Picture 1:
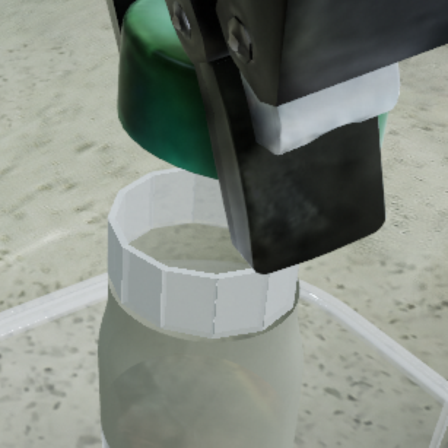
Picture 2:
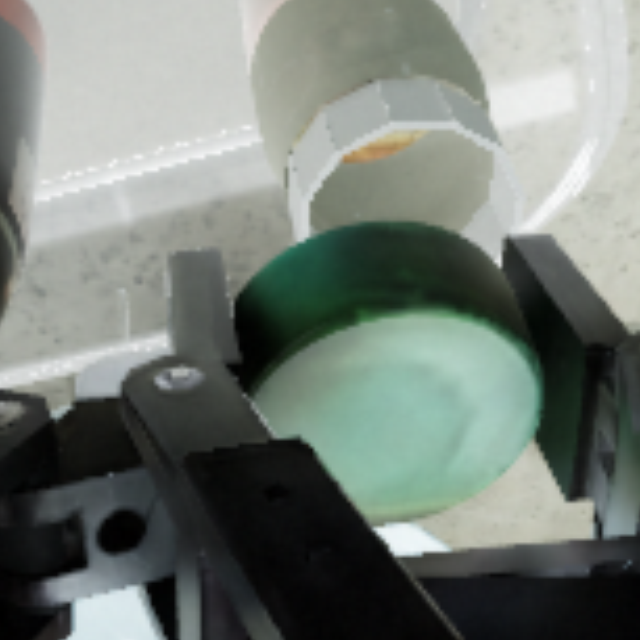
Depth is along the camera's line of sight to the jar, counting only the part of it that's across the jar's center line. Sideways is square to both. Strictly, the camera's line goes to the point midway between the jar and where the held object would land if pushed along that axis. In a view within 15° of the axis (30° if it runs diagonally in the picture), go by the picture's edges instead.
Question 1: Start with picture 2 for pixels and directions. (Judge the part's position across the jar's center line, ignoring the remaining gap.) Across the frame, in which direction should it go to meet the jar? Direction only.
right

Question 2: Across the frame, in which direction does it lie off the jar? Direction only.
left

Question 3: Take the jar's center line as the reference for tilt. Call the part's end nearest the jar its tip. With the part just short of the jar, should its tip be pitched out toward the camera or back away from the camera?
Back away from the camera

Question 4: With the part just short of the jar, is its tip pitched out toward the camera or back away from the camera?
Out toward the camera
